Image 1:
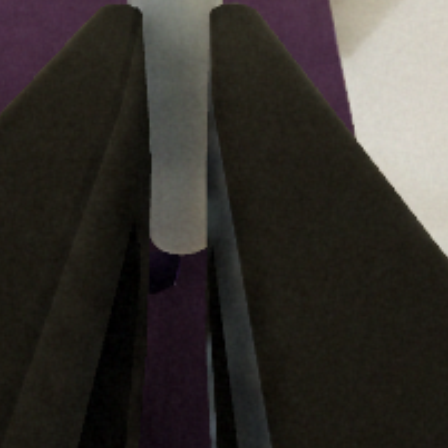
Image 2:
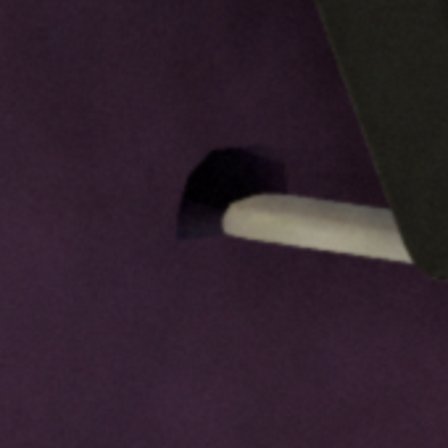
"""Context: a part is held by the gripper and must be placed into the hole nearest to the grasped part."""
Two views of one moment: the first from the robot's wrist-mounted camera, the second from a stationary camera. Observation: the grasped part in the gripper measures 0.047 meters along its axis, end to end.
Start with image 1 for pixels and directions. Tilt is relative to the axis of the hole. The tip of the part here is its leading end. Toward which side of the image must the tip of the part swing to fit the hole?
Left
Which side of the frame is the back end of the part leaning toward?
Left
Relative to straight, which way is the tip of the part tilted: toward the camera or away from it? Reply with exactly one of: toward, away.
away
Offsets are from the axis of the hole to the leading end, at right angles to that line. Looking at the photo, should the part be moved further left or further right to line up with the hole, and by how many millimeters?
Further left, 4.5 mm
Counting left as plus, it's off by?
-4.5 mm
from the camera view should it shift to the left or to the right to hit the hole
to the left
